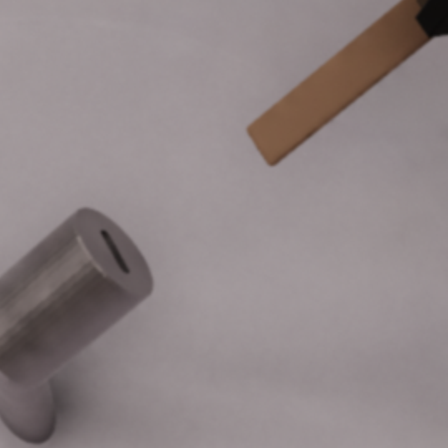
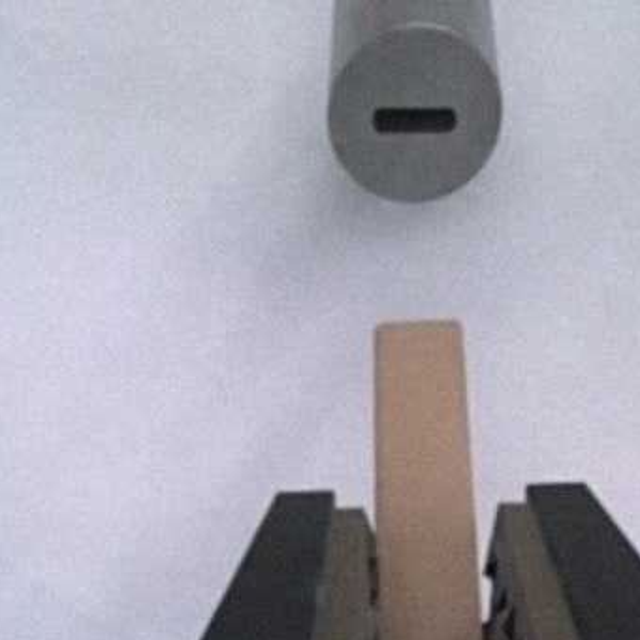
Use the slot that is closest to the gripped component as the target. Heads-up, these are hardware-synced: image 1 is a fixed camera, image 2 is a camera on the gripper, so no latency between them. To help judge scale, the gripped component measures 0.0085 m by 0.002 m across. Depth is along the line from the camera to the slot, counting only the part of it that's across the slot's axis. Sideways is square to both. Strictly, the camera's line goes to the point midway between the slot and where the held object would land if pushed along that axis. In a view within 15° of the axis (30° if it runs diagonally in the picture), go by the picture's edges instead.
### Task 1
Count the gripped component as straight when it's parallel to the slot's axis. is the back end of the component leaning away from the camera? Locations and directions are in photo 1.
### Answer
yes

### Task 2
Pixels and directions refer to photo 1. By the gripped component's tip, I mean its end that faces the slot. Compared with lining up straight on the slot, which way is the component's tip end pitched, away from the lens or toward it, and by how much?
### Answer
Toward the lens, 3°

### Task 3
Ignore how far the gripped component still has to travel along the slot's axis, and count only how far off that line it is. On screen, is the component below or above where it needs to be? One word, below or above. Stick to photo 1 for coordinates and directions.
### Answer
below

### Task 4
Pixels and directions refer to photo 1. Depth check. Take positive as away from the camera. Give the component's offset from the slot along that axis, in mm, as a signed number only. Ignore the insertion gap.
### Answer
+4.4

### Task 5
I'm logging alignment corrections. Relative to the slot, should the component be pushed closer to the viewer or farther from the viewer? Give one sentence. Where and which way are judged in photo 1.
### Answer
It should be pushed closer to the viewer.
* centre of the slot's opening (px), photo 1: [114, 251]
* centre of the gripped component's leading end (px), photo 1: [257, 148]
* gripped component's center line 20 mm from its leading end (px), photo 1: [351, 72]
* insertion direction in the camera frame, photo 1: [-0.69, 0.58, 0.44]
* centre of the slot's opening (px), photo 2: [414, 120]
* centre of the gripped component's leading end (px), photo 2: [417, 325]
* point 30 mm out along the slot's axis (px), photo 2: [419, 283]
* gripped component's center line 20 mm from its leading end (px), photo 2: [423, 475]
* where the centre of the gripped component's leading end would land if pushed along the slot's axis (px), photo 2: [413, 165]
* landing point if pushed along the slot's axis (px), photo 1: [130, 255]

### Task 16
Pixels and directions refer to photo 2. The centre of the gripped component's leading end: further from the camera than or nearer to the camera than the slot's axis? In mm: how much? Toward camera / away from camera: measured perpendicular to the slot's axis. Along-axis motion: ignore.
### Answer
4.9 mm further

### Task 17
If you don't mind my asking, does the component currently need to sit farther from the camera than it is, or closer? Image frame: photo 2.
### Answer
closer
